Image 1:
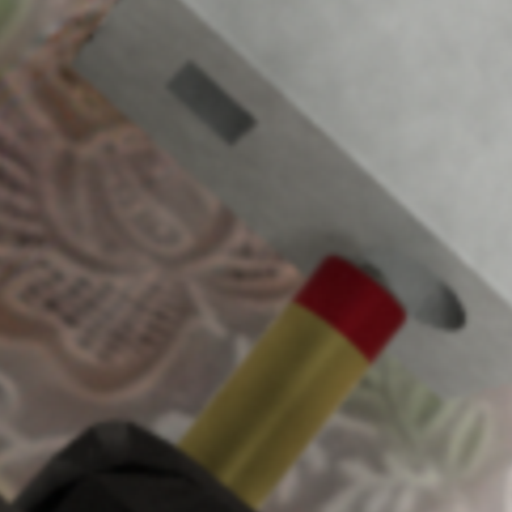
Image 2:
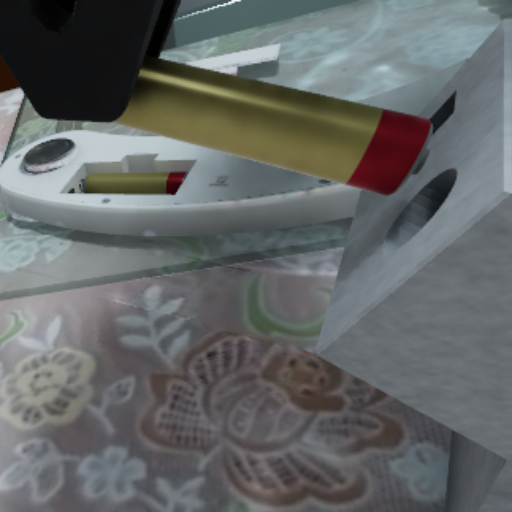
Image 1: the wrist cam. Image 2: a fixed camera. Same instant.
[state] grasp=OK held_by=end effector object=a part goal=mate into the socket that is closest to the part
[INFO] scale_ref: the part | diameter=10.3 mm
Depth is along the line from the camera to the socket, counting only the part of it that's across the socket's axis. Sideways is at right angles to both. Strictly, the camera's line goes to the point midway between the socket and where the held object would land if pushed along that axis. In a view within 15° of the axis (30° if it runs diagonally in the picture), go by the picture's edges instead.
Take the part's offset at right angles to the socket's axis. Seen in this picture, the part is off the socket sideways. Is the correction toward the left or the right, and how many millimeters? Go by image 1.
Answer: Toward the right, 3.8 mm
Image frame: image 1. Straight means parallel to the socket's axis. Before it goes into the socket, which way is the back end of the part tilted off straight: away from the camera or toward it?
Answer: The back end is tilted 12° away from the camera.
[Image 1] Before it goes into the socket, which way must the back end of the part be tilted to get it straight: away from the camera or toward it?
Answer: The back end must be tilted 12° toward the camera.
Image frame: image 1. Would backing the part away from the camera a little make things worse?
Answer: No
